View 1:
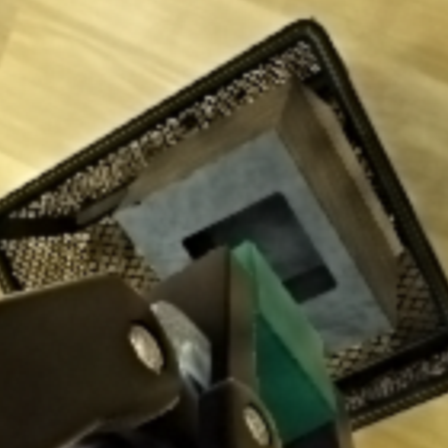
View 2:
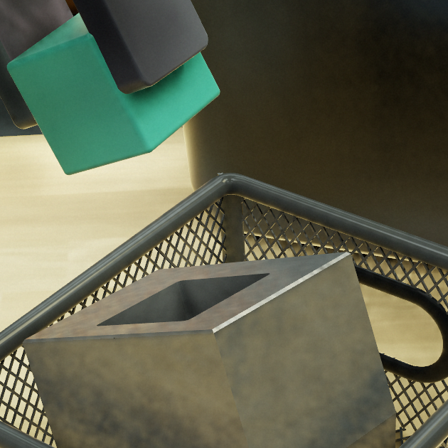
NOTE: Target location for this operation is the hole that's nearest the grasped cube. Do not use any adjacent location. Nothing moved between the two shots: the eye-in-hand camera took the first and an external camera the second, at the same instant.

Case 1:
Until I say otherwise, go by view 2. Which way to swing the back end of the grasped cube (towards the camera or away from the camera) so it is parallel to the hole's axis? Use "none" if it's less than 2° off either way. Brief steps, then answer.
If it were straight, the grasped cube would be seen about 83° from end-on
It's seen about 78° from end-on
Its back end leans 83 - 78 = 5° towards the camera, so its leading end points away from the camera
=> away
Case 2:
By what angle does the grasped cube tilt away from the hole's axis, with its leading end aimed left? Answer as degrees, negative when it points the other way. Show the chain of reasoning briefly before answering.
Leading end at (144, 135)
20 mm back along its center line: (96, 47)
If it were straight, that would be at (114, 38)
The difference has a component of 19.6 px left
At about 5.12 px/mm, that's 19.6 / 5.12 = 3.8 mm
Its back end leans asin(3.8 / 20) = 11° that way, so its leading end points right
=> -11
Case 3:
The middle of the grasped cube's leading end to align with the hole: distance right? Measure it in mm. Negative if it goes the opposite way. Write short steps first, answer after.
Leading end at (144, 135), hole at (183, 299)
Gap along the axis ≈ 35.7 mm
Pushed straight in, it lands at (195, 304)
Its miss has a component of 10.7 px right
Scale that way ≈ 4.9 px/mm
Offset = 10.7 / 4.9 = 2.2 mm
=> -2.2
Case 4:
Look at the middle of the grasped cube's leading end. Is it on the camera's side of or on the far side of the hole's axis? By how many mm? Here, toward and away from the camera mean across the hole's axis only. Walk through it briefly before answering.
View 2: leading end at (144, 135), hole at (183, 299)
View 1: leading end at (229, 322), hole at (259, 263)
Let g be the gap along the axis, d the offset away from view 2's camera, and s the offset to the right in view 2
s ≈ 2.2 mm
In view 2 it looks 33.3 mm out along the axis: 0.98 g + 0.22 d = 33.3
In view 1 it looks 12.1 mm out along the axis: 0.51 g + 0.86 d + 0.02 s = 12.1
Solving: g = 35.6 mm, d = -7.1 mm
=> 7.1 mm to the camera's side
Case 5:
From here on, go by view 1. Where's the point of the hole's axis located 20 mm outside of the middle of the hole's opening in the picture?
(245, 311)
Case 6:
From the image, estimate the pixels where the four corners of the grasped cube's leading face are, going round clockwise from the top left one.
(134, 307), (249, 237), (321, 337), (212, 397)
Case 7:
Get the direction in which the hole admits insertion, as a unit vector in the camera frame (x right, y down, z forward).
[0.18, -0.55, 0.81]
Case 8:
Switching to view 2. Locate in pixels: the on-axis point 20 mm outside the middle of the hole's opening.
(154, 208)
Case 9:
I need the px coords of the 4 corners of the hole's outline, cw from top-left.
(94, 326), (179, 280), (272, 272), (187, 320)
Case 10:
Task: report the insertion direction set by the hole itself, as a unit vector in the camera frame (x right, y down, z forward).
[0.29, 0.94, 0.20]
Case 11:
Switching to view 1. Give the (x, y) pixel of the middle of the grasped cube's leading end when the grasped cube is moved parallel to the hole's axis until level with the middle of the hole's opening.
(257, 234)
